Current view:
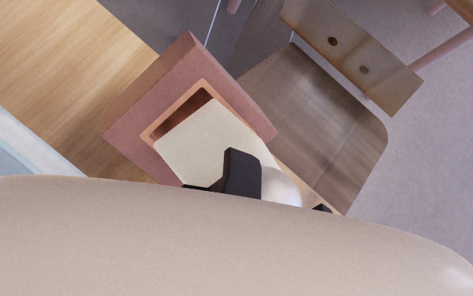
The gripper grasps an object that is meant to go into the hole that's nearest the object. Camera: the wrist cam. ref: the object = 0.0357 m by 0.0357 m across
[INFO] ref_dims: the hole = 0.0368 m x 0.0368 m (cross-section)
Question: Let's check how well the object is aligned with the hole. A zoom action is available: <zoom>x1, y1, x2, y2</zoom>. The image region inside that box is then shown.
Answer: <zoom>120, 60, 280, 220</zoom>
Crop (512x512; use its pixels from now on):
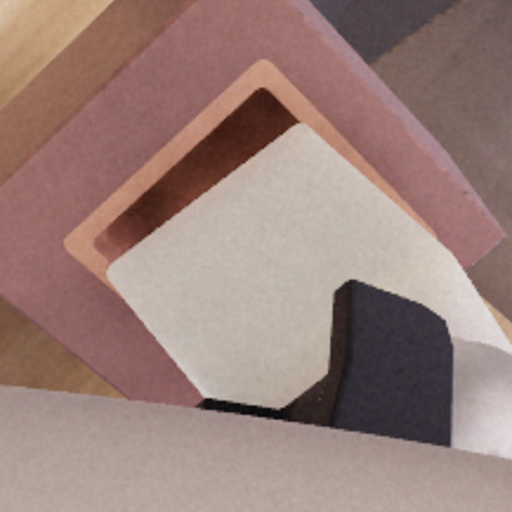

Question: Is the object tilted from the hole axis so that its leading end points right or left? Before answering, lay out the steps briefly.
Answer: Leading end at (268, 283)
20 mm back along its center line: (310, 325)
If it were straight, that would be at (287, 347)
The difference has a component of 28.0 px right
At about 7.43 px/mm, that's 28.0 / 7.43 = 3.8 mm
Its back end leans asin(3.8 / 20) = 11° that way, so its leading end points left
Answer: Left

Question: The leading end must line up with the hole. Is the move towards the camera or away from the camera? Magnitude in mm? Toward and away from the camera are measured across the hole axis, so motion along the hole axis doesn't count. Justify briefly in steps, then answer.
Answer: Leading end at (268, 283), hole at (256, 241)
Gap along the axis ≈ 14.7 mm
Pushed straight in, it lands at (257, 242)
Its miss has a component of 1.4 px away from the camera
Scale that way ≈ 5.73 px/mm
Offset = 1.4 / 5.73 = 0.2 mm
Answer: 0.2 mm towards

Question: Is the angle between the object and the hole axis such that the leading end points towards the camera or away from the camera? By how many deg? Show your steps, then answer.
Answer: Leading end at (268, 283)
20 mm back along its center line: (310, 325)
If it were straight, that would be at (287, 347)
The difference has a component of 13.2 px towards the camera
At about 6.48 px/mm, that's 13.2 / 6.48 = 2.0 mm
Its back end leans asin(2.0 / 20) = 6° that way, so its leading end points away from the camera
Answer: 6° away

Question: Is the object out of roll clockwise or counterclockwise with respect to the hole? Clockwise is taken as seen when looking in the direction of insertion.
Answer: Clockwise

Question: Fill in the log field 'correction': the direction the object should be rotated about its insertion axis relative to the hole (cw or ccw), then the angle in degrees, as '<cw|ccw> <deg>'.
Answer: ccw 10

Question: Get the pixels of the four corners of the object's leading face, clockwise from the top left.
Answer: (101, 267), (297, 117), (419, 296), (241, 439)

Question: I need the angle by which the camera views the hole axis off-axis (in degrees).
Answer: 25

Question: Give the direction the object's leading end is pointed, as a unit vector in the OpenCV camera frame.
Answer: [-0.35, -0.28, 0.89]

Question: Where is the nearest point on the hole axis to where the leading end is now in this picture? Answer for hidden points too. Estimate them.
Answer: (267, 282)
